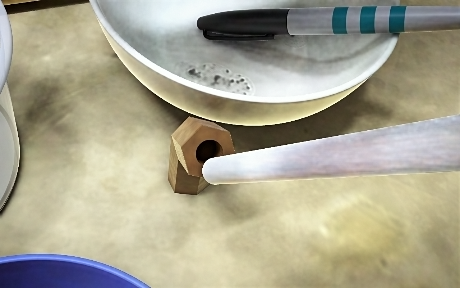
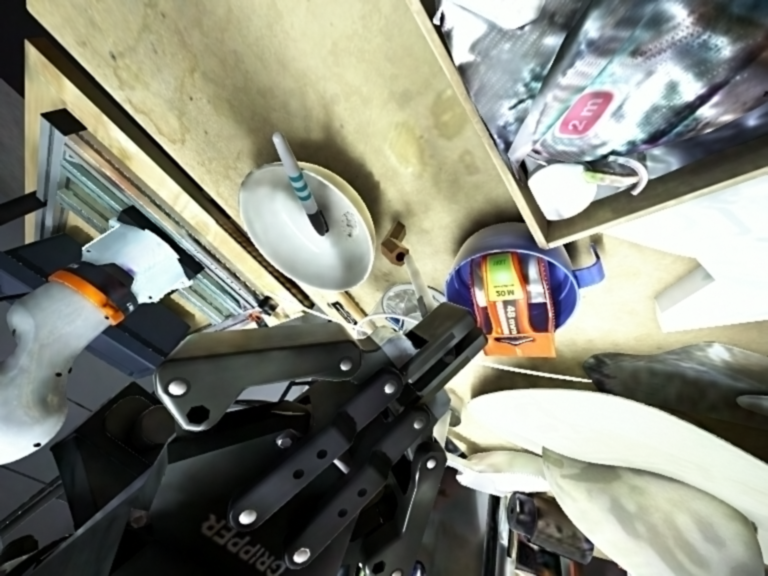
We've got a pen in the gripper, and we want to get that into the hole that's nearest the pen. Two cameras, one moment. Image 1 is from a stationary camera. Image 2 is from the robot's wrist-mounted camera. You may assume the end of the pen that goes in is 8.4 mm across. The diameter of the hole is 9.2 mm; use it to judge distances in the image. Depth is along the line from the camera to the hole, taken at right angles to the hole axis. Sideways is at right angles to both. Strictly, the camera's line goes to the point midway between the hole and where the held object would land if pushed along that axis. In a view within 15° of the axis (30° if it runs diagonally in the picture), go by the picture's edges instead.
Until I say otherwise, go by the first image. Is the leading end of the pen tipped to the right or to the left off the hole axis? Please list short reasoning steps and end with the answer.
Leading end at (213, 171)
50 mm back along its center line: (308, 160)
If it were straight, that would be at (262, 223)
The difference has a component of 50.1 px to the right
At about 4.39 px/mm, that's 50.1 / 4.39 = 11.4 mm
Its rear end leans asin(11.4 / 50) = 13° that way, so its leading end points to the left
Final answer: Left
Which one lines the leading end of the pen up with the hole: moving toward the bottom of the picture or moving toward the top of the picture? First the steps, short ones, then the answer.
Leading end at (213, 171), hole at (209, 153)
Gap along the axis ≈ 8.9 mm
Pushed straight in, it lands at (208, 165)
Its miss has a component of 11.6 px toward the bottom of the picture
Scale that way ≈ 2.96 px/mm
Offset = 11.6 / 2.96 = 3.9 mm
Final answer: Up
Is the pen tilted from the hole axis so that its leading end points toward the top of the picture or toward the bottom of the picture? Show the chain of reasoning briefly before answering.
Leading end at (213, 171)
50 mm back along its center line: (308, 160)
If it were straight, that would be at (262, 223)
The difference has a component of 56.2 px toward the top of the picture
At about 4.51 px/mm, that's 56.2 / 4.51 = 12.5 mm
Its rear end leans asin(12.5 / 50) = 14° that way, so its leading end points toward the bottom of the picture
Final answer: Down
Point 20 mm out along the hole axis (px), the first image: (223, 166)
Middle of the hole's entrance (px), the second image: (400, 256)
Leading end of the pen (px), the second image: (408, 259)
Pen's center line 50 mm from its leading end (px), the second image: (416, 278)
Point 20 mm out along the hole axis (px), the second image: (410, 265)
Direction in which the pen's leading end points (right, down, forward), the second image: [-0.03, -0.37, 0.93]
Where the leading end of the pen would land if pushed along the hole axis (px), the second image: (404, 255)
